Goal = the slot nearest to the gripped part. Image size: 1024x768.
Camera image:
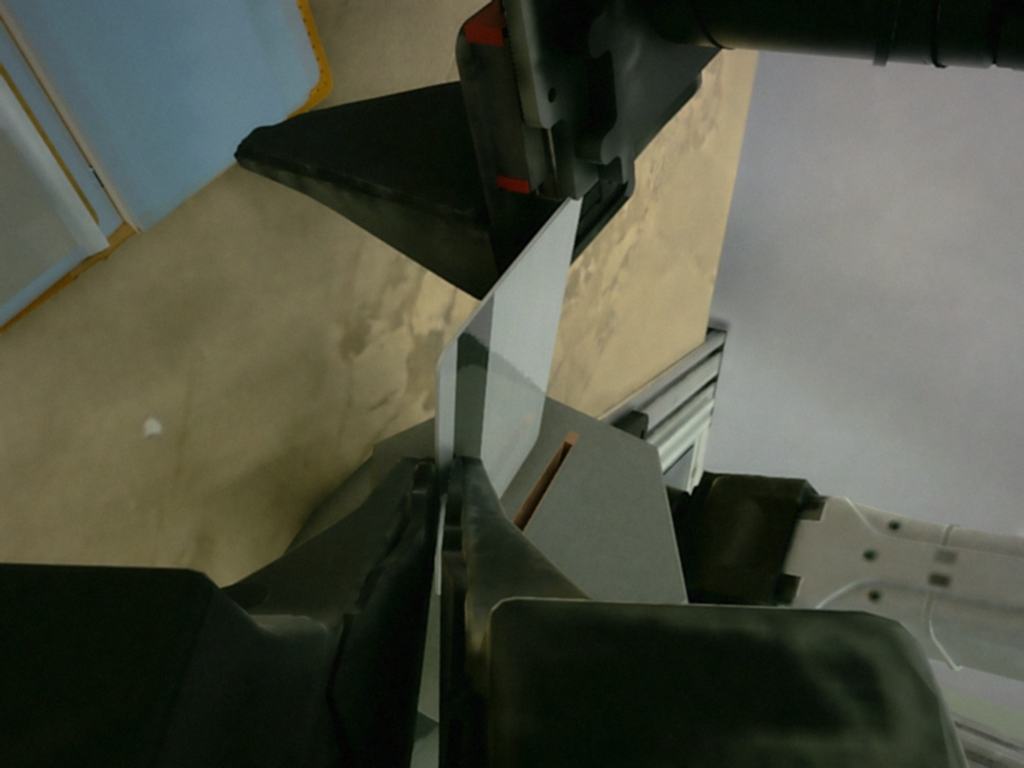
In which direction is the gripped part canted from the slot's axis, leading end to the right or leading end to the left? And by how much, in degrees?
Right, 1°

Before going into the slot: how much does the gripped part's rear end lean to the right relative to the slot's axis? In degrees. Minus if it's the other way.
-1

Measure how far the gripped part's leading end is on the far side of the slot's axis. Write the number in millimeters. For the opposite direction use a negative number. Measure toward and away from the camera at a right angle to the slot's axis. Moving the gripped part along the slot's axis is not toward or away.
-2.7

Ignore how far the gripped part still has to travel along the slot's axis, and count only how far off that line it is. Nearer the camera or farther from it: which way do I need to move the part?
Farther from it.

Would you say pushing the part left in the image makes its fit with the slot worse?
Yes

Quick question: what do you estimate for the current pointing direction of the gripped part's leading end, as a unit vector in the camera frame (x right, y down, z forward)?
[-0.08, 0.64, 0.77]

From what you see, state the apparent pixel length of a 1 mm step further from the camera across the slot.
3.3

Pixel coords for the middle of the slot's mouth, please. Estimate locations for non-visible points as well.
(522, 518)

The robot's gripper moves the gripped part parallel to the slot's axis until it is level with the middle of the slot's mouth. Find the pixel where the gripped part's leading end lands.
(489, 521)

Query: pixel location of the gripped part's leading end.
(490, 512)

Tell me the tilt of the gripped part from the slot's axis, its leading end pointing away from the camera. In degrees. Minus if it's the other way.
-1
